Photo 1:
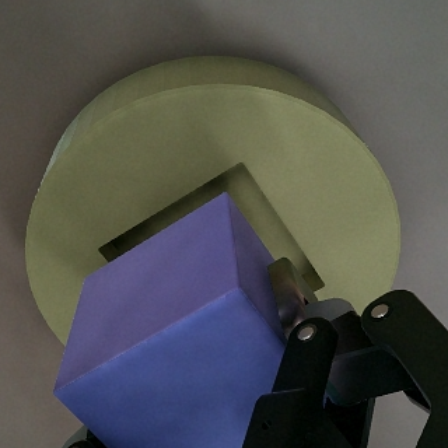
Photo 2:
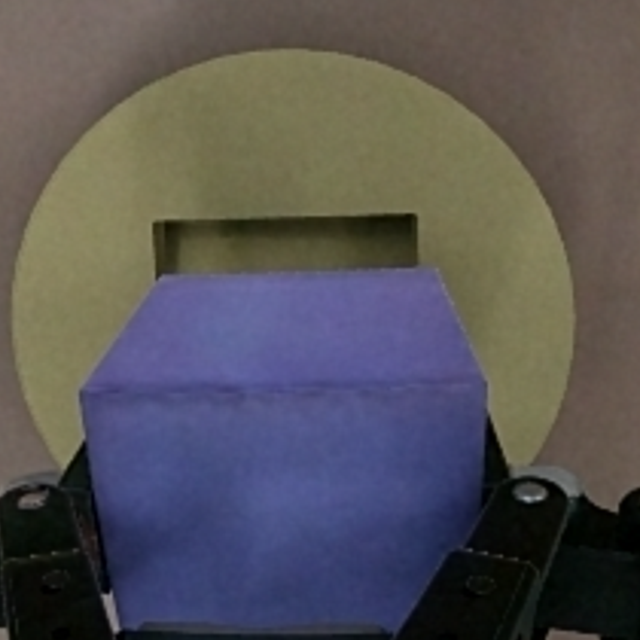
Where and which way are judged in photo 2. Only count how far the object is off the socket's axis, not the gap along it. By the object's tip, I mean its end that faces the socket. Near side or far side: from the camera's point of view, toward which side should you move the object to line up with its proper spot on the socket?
Near side

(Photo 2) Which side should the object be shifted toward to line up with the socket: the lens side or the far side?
the lens side

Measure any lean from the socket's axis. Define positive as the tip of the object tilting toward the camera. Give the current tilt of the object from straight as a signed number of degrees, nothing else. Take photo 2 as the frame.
3

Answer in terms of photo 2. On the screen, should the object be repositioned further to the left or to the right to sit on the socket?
It should be repositioned further to the left.
